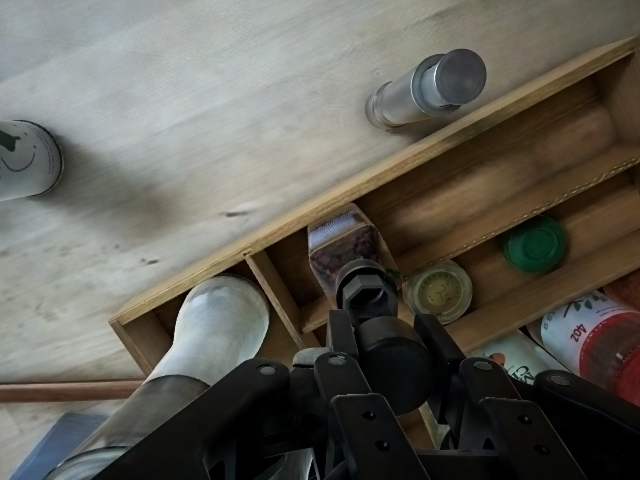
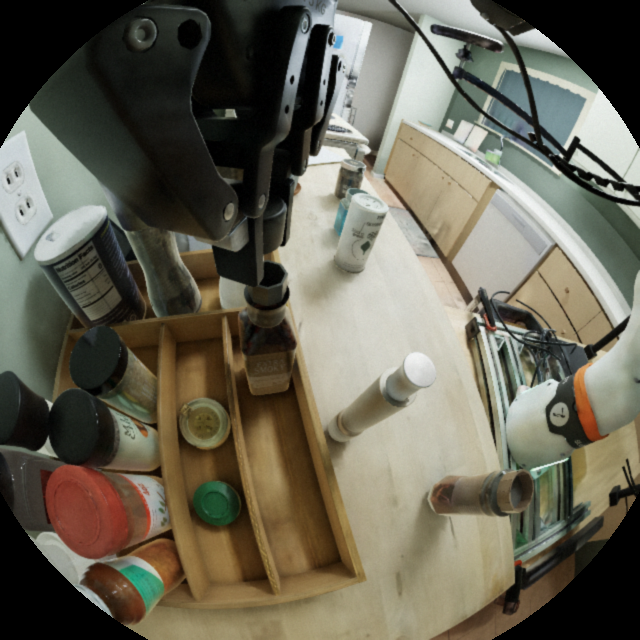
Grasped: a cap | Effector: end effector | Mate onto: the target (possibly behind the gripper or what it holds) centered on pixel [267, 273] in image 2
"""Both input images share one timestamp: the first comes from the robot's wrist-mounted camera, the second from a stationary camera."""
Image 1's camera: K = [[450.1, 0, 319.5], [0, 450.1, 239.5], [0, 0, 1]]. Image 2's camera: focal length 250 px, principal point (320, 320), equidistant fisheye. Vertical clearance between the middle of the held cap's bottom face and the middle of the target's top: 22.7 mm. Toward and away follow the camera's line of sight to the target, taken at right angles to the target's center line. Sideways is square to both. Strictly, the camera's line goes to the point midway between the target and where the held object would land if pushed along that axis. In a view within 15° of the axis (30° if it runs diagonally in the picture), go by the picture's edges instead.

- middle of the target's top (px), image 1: (371, 310)
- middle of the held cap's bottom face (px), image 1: (383, 352)
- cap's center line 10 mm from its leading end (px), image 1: (389, 366)
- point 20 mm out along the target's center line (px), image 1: (380, 330)
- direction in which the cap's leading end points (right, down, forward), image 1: [-0.04, -0.22, 0.97]
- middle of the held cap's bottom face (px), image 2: (254, 237)
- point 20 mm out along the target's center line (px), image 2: (268, 244)
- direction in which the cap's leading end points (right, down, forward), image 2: [-0.16, 0.56, 0.81]
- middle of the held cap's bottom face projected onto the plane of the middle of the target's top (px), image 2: (255, 271)
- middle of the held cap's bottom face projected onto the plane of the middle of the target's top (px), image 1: (373, 326)
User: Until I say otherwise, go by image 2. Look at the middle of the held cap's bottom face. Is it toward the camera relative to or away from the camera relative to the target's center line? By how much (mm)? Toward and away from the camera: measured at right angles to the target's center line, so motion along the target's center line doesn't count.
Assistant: away, 1.7 mm
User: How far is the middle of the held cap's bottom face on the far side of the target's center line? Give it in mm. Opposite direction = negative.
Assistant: 1.7
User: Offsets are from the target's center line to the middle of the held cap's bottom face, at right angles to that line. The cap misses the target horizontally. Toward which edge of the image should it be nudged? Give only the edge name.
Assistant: right
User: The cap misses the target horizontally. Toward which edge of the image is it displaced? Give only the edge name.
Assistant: left
